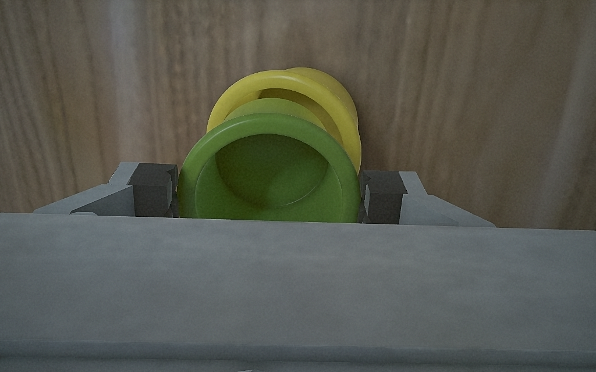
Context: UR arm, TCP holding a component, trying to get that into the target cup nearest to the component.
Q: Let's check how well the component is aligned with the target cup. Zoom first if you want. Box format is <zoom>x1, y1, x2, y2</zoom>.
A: <zoom>210, 50, 450, 290</zoom>
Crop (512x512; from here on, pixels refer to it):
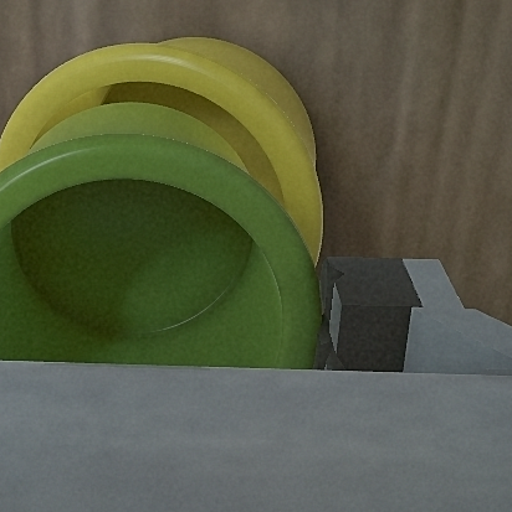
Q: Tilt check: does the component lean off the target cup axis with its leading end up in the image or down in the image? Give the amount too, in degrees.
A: 1 degree up
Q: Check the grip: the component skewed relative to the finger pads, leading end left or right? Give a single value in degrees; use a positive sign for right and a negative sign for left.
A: 1
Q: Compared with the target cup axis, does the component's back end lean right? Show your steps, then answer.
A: Leading end at (133, 223)
30 mm back along its center line: (126, 307)
If it were straight, that would be at (69, 301)
The difference has a component of 54.7 px right
At about 7.17 px/mm, that's 54.7 / 7.17 = 7.6 mm
Its back end leans asin(7.6 / 30) = 15° that way, so its leading end points left
Answer: Yes
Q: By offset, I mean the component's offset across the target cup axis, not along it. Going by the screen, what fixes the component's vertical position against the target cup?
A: Bring it lower
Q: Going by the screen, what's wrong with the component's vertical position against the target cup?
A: It's high
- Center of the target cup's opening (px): (149, 217)
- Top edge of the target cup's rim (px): (147, 81)
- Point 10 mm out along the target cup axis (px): (131, 240)
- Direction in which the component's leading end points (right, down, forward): [-0.01, -0.42, 0.91]
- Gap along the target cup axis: 7.7 mm
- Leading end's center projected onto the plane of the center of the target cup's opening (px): (146, 206)
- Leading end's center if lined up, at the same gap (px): (135, 234)
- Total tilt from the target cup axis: 15 degrees
